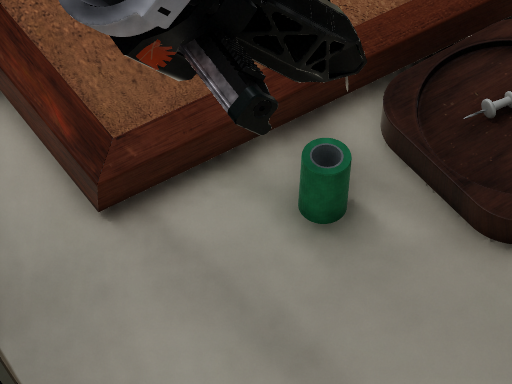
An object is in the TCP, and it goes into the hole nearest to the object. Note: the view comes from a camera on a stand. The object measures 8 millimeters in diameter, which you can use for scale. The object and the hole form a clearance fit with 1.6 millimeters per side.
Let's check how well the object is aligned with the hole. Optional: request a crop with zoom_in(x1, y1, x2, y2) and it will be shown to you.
zoom_in(280, 50, 410, 180)
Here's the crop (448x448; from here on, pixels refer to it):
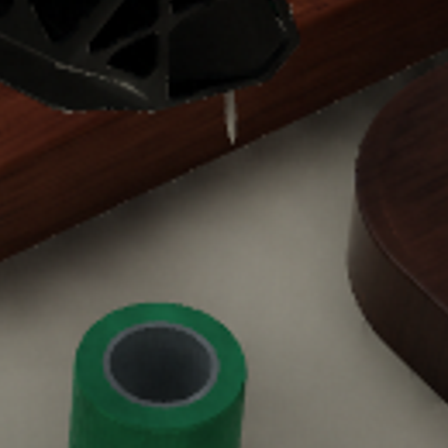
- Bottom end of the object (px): x=232, y=143
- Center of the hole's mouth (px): x=160, y=364
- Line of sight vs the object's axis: 45 degrees
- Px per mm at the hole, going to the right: 9.3
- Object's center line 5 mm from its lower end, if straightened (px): x=235, y=109
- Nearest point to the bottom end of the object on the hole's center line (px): x=176, y=176
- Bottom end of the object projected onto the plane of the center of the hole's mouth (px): x=215, y=330
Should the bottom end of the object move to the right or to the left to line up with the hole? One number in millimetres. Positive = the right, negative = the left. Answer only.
-5.5
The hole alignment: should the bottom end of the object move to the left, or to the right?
Left
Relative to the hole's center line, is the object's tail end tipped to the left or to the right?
Left
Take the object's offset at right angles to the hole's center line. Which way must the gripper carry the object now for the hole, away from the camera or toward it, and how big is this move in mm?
Toward the camera, 5.6 mm.
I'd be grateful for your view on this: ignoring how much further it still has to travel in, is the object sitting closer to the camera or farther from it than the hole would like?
farther
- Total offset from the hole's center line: 7.9 mm
